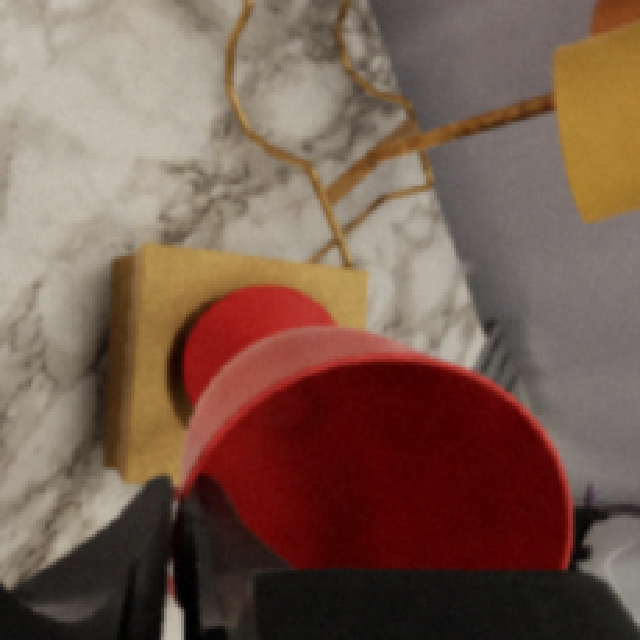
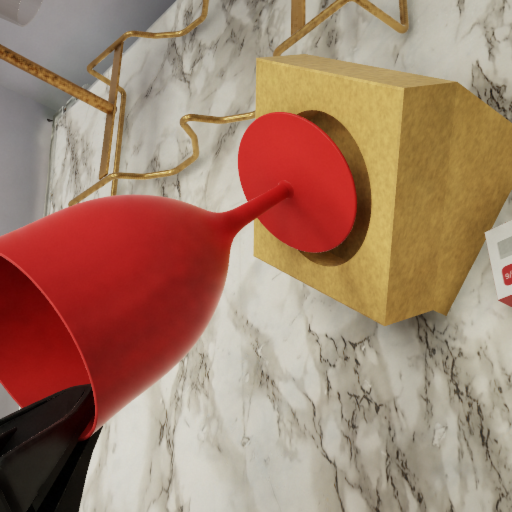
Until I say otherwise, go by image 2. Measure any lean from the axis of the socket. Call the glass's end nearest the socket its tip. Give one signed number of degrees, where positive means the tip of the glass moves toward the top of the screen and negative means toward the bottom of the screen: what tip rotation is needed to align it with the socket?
-14

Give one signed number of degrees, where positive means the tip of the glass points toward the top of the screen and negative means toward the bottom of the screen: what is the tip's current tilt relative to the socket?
14

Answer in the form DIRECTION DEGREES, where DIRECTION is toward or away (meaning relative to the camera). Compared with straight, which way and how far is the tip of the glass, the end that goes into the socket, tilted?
away 9

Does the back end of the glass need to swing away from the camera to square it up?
Yes

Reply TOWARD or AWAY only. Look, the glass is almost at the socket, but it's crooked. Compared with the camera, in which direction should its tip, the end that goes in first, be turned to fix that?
TOWARD

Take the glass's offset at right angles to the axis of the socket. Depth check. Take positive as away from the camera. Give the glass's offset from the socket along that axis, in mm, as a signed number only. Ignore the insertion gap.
+2.6

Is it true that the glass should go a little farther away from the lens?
No

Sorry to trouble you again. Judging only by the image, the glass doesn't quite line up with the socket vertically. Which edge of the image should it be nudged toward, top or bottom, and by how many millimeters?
Bottom, 5.1 mm

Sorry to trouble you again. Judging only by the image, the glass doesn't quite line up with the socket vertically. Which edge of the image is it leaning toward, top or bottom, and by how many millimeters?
Top, 5.1 mm

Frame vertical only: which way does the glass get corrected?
Toward the bottom
